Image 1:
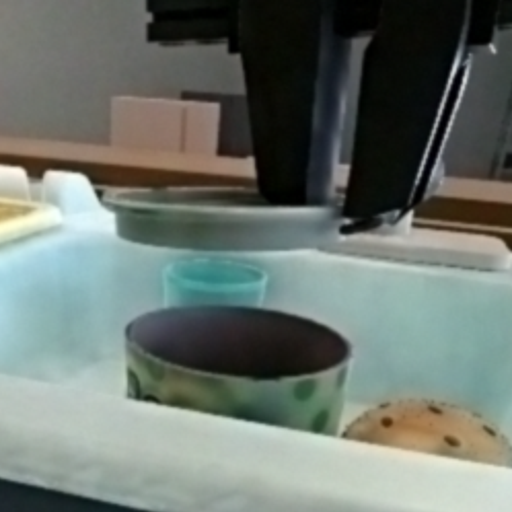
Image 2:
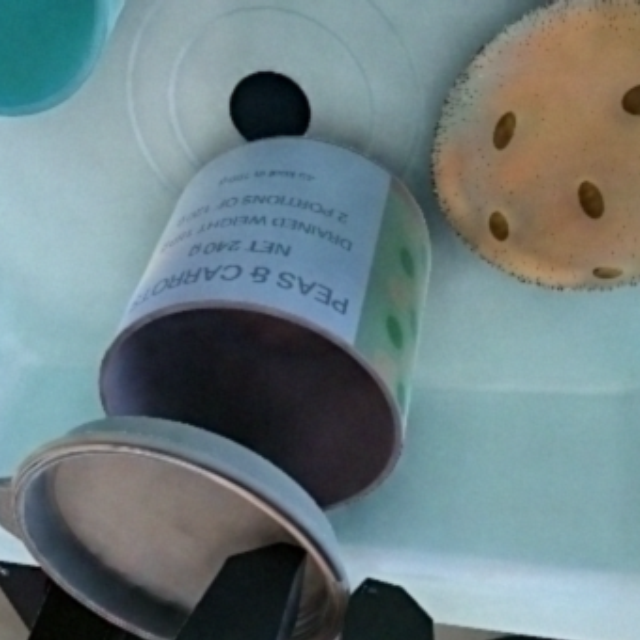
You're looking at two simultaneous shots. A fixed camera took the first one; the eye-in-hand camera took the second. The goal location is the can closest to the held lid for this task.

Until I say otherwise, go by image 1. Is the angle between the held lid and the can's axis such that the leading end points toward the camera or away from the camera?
Toward
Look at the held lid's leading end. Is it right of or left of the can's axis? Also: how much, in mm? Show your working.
Leading end at (229, 234), can at (238, 336)
Gap along the axis ≈ 26.9 mm
Pushed straight in, it lands at (220, 334)
Its miss has a component of 18.1 px left
Scale that way ≈ 3.61 px/mm
Offset = 18.1 / 3.61 = 5.0 mm
Answer: Left, 5.0 mm
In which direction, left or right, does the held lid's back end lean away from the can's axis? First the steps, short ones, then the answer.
Leading end at (229, 234)
10 mm back along its center line: (231, 193)
If it were straight, that would be at (233, 193)
The difference has a component of 2.1 px left
At about 3.98 px/mm, that's 2.1 / 3.98 = 0.5 mm
Its back end leans asin(0.5 / 10) = 3° that way, so its leading end points right
Answer: Left
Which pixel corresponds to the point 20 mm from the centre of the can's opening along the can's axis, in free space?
(246, 263)
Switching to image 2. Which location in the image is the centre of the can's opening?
(243, 421)
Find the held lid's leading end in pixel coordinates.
(186, 527)
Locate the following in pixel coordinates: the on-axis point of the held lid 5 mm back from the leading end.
(176, 547)
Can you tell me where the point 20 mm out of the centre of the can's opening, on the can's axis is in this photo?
(219, 498)
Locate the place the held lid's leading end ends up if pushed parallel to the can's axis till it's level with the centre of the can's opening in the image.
(220, 422)
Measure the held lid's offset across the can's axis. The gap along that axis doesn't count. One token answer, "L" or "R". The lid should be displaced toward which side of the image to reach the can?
R
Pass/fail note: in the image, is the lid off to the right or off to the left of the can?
Off to the left
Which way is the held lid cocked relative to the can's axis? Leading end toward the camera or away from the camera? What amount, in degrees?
Away, 1°
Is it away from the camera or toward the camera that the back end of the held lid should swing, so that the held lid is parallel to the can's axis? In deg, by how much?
Away, 1°
